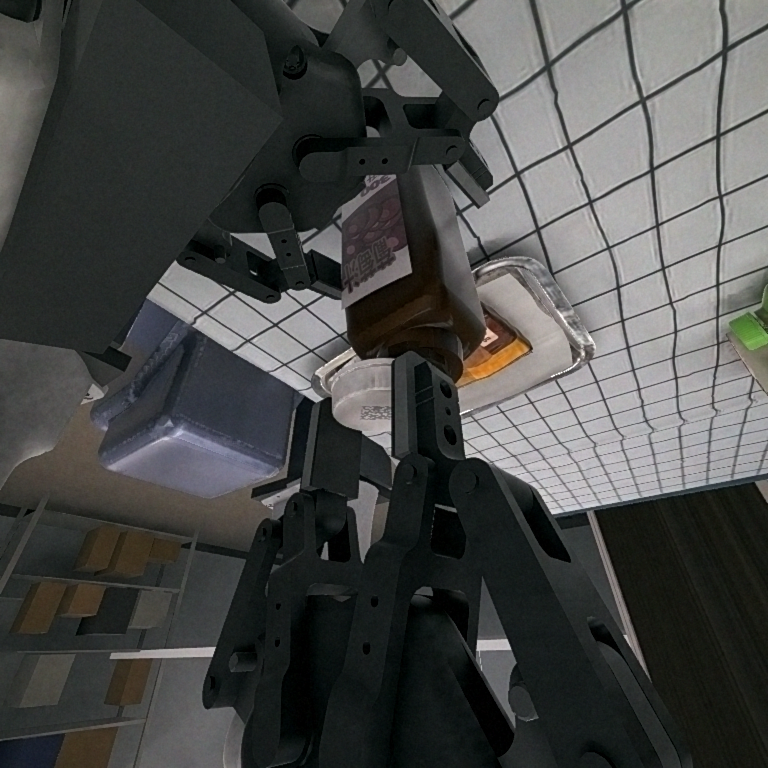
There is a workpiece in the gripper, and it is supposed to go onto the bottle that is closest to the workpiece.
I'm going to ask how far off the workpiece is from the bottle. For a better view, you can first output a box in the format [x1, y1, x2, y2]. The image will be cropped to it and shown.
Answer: [200, 210, 480, 490]
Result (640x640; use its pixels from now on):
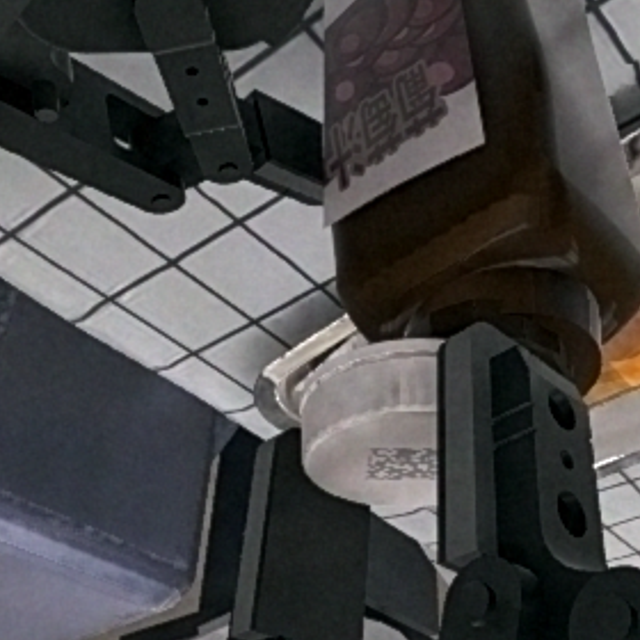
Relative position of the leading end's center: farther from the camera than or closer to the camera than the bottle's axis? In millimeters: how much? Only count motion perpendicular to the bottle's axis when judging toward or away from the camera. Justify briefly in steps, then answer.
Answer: Leading end at (412, 399), bottle at (486, 390)
Gap along the axis ≈ 10.1 mm
Pushed straight on, it lands at (411, 353)
Its miss has a component of 40.0 px closer to the camera
Scale that way ≈ 3.23 px/mm
Offset = 40.0 / 3.23 = 12.4 mm
Answer: Closer, 12.4 mm
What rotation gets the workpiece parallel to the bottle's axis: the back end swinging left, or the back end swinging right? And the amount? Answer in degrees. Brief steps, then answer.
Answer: Leading end at (412, 399)
10 mm back along its center line: (415, 450)
If it were straight, that would be at (413, 447)
The difference has a component of 1.6 px right
At about 5.94 px/mm, that's 1.6 / 5.94 = 0.3 mm
Its back end leans asin(0.3 / 10) = 2° that way, so its leading end points left
Answer: Left, 2°
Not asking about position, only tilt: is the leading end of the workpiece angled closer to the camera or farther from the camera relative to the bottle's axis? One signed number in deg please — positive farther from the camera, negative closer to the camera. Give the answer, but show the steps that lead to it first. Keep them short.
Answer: If it were straight, the workpiece would be seen about 55° from end-on
It's seen about 61° from end-on
Its back end leans 61 - 55 = 6° farther from the camera, so its leading end points closer to the camera
Answer: -6
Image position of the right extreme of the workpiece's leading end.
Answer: (523, 390)
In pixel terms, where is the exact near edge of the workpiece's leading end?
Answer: (405, 338)
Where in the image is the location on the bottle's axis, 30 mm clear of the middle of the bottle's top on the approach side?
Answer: (497, 531)
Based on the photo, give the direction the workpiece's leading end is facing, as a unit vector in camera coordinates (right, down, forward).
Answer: [-0.05, -0.87, 0.49]
